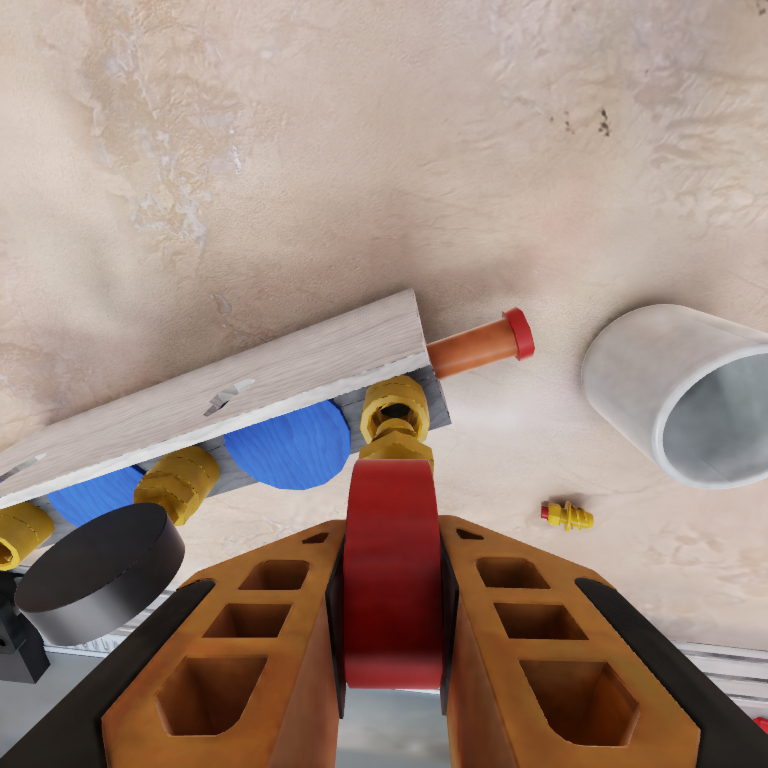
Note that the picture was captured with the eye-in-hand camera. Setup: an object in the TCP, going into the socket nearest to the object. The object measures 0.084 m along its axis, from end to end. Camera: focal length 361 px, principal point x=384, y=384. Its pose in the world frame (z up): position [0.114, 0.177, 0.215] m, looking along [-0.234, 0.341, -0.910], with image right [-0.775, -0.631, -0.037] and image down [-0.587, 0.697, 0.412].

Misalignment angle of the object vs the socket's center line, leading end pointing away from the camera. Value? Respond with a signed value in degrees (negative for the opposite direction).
1
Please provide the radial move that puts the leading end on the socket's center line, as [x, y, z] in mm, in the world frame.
[-1.5, 2.4, 0.0]
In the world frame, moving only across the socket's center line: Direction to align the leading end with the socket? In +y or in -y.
+y
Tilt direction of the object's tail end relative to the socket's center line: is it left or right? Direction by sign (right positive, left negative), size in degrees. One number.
1
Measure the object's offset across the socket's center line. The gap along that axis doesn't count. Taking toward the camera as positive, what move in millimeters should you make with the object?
-2.8 mm
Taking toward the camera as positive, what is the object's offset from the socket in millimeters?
2.8 mm
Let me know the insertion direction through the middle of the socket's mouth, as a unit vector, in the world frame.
[0.00, 0.00, -1.00]
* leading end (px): x=395, y=432
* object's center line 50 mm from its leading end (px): x=396, y=528
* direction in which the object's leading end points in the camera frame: [0.02, -0.39, 0.92]
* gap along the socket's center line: 9.6 mm
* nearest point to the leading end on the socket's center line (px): x=394, y=438
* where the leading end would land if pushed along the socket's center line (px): x=395, y=420
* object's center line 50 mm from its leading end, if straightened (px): x=393, y=531
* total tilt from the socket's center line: 2 degrees
